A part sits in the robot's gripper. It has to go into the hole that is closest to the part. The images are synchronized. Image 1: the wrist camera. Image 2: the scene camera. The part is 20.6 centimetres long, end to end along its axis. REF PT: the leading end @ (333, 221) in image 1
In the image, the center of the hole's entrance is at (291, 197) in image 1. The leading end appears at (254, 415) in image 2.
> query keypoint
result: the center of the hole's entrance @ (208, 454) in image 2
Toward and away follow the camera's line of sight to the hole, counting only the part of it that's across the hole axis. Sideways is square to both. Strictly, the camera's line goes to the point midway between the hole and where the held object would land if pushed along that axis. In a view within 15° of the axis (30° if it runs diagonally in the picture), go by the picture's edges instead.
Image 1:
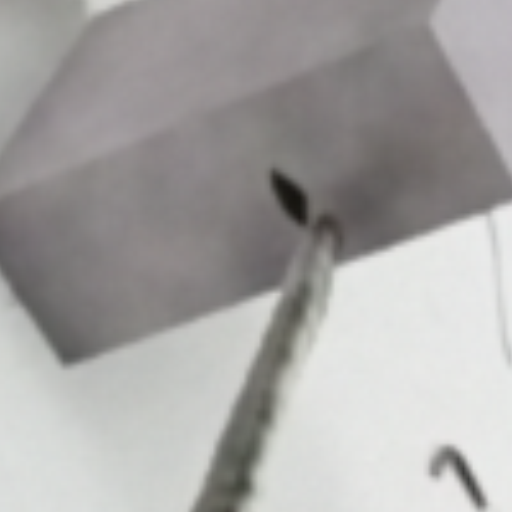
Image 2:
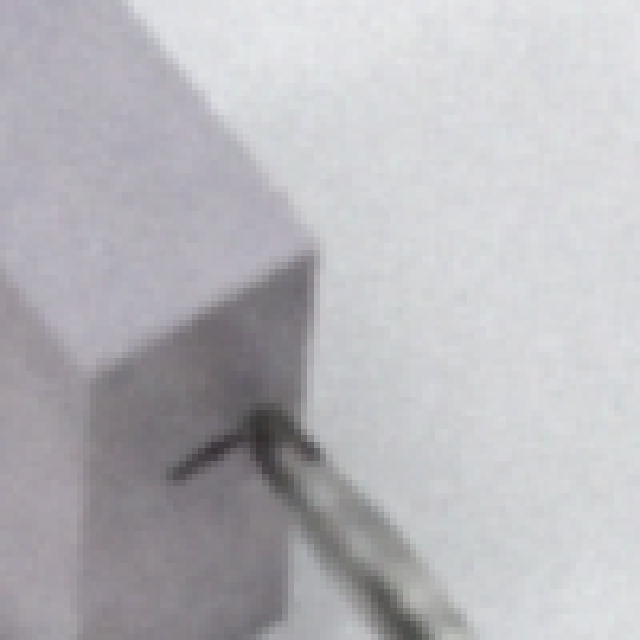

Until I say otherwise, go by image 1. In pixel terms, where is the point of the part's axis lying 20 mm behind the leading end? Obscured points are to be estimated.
(296, 322)
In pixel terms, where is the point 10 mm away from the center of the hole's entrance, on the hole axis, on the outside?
(261, 257)
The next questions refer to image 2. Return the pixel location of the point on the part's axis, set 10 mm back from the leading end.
(336, 519)
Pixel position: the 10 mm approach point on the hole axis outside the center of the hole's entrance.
(297, 566)
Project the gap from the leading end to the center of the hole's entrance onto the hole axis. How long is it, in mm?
0 mm
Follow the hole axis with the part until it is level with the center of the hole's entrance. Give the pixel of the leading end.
(250, 410)
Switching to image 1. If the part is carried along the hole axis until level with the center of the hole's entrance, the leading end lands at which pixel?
(334, 218)
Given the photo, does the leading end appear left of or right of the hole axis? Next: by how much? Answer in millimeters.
4 mm right
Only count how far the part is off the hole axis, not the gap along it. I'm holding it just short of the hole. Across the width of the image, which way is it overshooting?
To the right.
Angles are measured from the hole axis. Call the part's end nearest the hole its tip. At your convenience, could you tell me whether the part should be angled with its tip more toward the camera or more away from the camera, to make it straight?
Toward
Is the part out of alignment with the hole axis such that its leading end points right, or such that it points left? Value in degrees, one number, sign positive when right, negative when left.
-2.3
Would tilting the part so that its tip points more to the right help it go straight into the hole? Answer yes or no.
yes
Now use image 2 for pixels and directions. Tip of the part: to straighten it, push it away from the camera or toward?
Toward
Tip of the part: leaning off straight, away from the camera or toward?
Away
